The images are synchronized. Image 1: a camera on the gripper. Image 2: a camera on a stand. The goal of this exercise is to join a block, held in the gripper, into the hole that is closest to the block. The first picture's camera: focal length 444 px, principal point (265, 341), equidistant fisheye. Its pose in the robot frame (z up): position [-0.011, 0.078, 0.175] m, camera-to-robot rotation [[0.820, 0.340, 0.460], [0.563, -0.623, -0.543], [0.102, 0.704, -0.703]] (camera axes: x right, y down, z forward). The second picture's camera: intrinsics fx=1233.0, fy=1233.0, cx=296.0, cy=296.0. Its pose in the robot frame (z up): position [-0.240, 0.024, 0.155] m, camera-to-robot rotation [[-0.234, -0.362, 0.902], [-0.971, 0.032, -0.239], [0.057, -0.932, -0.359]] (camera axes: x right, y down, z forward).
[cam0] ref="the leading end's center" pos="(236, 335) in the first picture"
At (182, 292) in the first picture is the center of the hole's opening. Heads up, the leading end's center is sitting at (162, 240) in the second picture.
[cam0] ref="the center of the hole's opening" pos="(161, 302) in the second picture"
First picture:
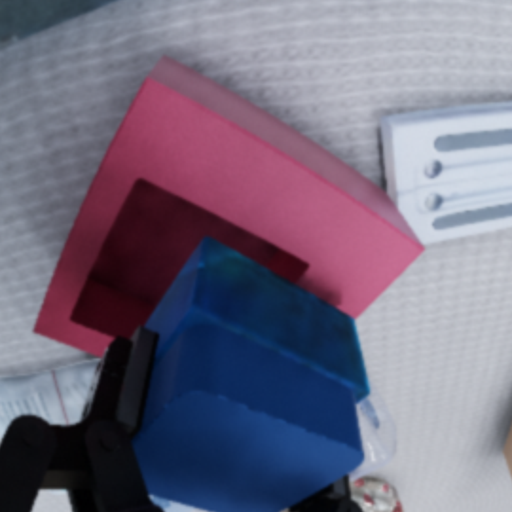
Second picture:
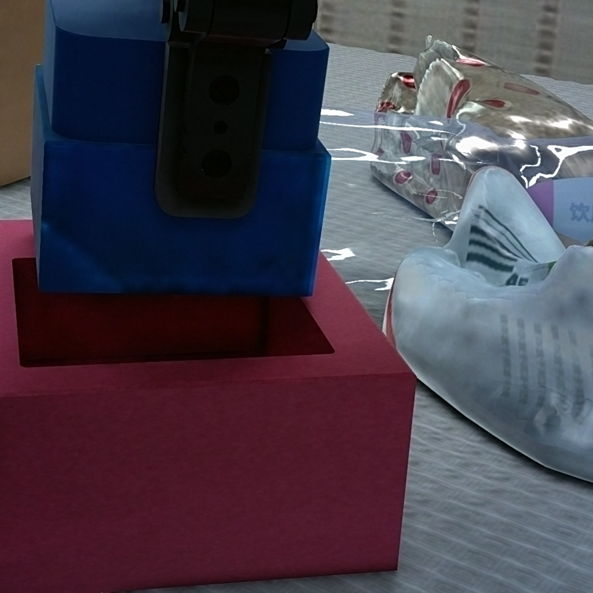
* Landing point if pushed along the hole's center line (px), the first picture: (235, 323)
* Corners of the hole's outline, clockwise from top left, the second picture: (11, 258), (270, 251), (336, 353), (20, 367)
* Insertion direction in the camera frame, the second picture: [-0.06, 0.93, 0.36]
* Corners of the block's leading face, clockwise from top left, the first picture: (205, 234), (356, 319), (258, 406), (127, 350)
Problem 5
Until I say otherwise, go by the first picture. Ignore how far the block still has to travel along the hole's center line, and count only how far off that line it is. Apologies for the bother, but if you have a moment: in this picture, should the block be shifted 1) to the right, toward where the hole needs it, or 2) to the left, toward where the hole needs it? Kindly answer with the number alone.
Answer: 2
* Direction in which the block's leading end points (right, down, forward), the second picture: [-0.12, 0.90, 0.41]
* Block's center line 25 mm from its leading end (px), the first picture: (234, 386)
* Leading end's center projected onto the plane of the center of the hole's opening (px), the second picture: (162, 265)
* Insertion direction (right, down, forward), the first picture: [-0.10, -0.70, 0.70]
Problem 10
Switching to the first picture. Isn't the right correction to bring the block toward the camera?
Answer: Yes
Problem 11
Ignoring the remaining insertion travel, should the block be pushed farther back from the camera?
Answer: No.
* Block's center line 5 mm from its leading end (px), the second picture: (164, 222)
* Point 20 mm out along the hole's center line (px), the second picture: (163, 222)
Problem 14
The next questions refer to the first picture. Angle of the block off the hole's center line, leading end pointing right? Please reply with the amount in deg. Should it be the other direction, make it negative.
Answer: 5
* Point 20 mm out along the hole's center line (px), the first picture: (180, 329)
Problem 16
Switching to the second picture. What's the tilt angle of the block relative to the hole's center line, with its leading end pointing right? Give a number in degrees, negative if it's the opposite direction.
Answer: -3
